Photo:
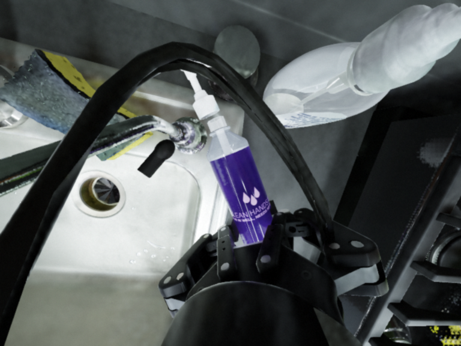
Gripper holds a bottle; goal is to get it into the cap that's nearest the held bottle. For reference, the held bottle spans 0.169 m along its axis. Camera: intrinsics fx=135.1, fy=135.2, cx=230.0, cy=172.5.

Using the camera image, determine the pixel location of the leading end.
(215, 119)
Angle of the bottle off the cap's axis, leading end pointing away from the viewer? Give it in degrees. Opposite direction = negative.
6
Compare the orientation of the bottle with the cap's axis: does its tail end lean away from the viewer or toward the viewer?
Toward
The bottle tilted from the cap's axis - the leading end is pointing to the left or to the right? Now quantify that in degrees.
Right, 3°
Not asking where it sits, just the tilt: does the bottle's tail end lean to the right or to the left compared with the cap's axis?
Left
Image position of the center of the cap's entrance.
(209, 115)
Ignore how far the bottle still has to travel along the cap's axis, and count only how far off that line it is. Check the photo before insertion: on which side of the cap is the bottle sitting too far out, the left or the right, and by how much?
The right, 3 mm
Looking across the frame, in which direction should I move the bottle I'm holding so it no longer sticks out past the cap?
To the left.
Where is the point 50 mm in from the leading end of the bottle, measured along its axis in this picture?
(232, 163)
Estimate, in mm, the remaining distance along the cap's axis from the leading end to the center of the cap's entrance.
7 mm
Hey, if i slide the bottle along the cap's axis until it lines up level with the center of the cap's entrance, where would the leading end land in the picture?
(212, 112)
